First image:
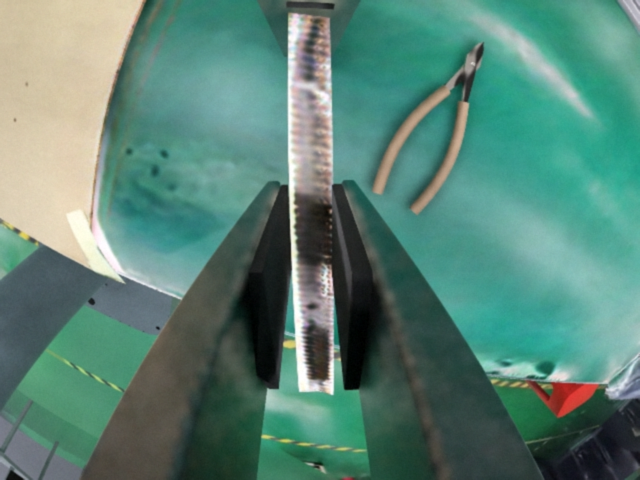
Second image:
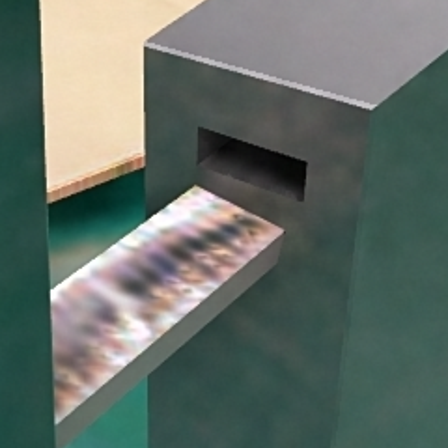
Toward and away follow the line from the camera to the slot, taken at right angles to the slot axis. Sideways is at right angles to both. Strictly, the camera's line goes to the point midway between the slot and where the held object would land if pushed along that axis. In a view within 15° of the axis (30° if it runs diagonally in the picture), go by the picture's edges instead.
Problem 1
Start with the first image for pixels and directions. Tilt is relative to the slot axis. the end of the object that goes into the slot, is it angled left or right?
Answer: left
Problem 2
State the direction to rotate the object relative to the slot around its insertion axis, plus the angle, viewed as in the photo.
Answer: counterclockwise, 5°
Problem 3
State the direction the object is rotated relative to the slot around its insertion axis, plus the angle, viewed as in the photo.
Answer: clockwise, 5°
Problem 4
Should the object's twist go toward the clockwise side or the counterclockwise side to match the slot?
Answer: counterclockwise
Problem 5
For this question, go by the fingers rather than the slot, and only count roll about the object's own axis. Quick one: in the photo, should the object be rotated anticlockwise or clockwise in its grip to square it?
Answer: It should be rotated anticlockwise in its grip.
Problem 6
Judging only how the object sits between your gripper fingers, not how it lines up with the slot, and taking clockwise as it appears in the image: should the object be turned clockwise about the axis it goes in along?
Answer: No
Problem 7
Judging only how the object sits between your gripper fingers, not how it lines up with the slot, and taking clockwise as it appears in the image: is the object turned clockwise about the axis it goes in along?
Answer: Yes
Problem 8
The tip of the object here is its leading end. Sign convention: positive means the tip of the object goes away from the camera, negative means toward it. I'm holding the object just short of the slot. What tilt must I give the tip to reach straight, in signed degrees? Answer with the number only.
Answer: -6
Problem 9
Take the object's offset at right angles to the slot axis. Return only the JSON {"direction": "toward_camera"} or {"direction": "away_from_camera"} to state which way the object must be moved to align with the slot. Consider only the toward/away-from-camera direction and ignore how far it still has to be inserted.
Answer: {"direction": "toward_camera"}
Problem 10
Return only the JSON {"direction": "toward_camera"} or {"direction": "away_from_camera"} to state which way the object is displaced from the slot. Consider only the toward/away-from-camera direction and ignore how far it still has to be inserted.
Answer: {"direction": "away_from_camera"}
